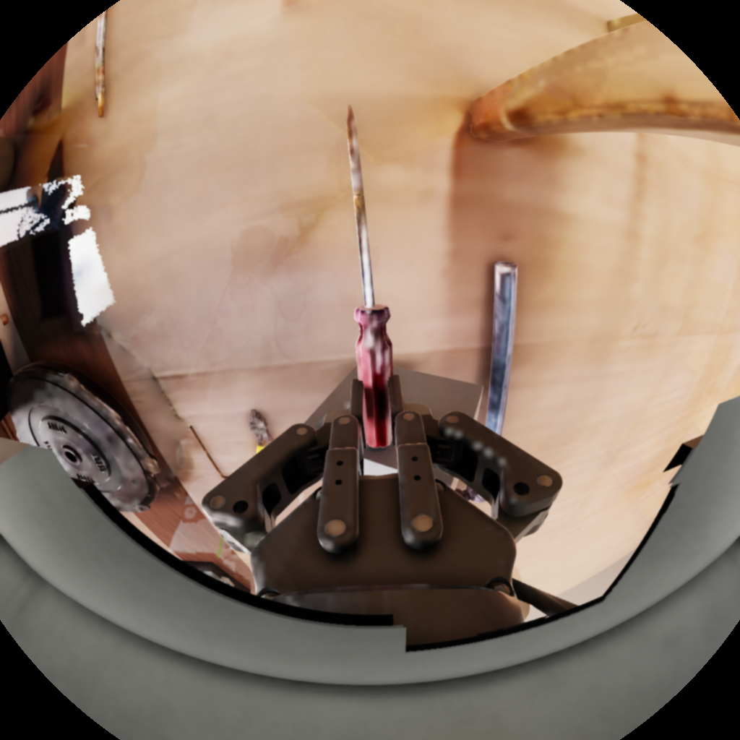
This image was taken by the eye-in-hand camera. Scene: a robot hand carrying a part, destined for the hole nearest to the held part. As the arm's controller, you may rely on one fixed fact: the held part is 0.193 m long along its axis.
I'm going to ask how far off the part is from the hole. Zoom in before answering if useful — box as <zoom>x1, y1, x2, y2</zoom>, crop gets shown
<zoom>260, 290, 450, 480</zoom>
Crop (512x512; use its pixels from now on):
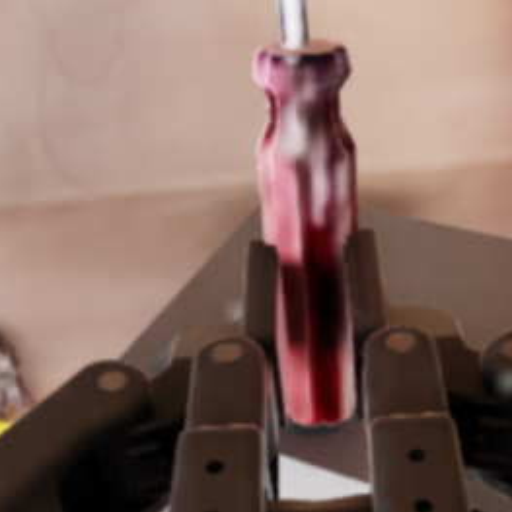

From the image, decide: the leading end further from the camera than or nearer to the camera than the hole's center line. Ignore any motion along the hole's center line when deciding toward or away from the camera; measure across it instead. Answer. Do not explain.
Nearer

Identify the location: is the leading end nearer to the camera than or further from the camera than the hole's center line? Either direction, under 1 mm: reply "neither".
Nearer

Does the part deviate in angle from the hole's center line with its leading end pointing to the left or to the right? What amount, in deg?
1° left

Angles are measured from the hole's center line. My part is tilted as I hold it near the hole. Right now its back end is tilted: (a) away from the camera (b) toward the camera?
a

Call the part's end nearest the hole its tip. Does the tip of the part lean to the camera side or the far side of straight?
It leans to the camera side, by 11°.
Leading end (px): x=320, y=408
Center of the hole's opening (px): x=312, y=401
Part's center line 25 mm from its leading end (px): x=314, y=316
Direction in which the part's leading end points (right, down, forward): [0.07, 0.92, 0.39]
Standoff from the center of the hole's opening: 0.0030 m
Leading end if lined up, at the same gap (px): x=311, y=392
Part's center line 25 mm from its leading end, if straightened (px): x=314, y=329
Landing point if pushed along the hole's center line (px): x=321, y=417
